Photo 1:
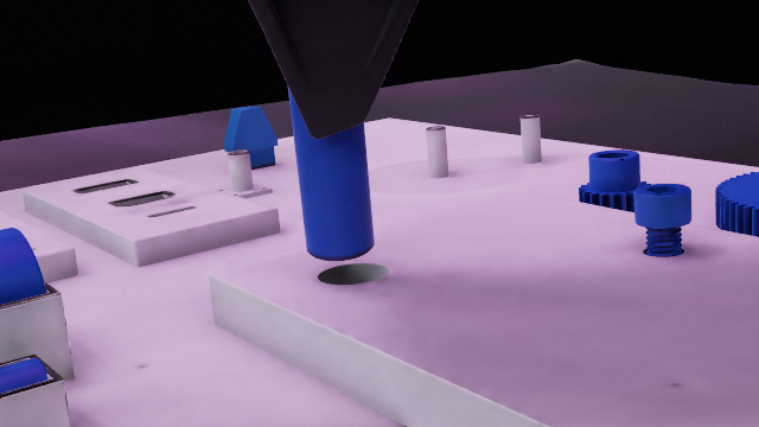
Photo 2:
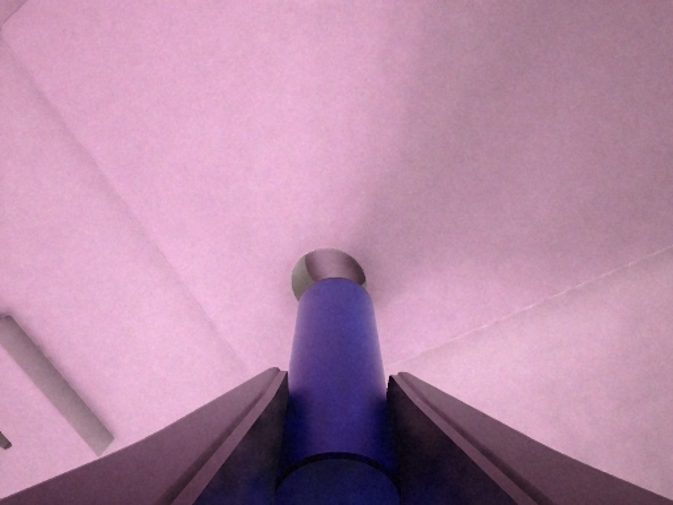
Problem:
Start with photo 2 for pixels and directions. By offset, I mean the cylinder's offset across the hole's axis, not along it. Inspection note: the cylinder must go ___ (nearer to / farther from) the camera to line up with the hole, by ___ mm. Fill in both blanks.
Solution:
Nearer to, 1.3 mm

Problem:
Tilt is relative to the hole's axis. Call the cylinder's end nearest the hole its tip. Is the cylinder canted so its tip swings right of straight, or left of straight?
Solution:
Left

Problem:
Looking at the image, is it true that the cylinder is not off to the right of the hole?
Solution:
No
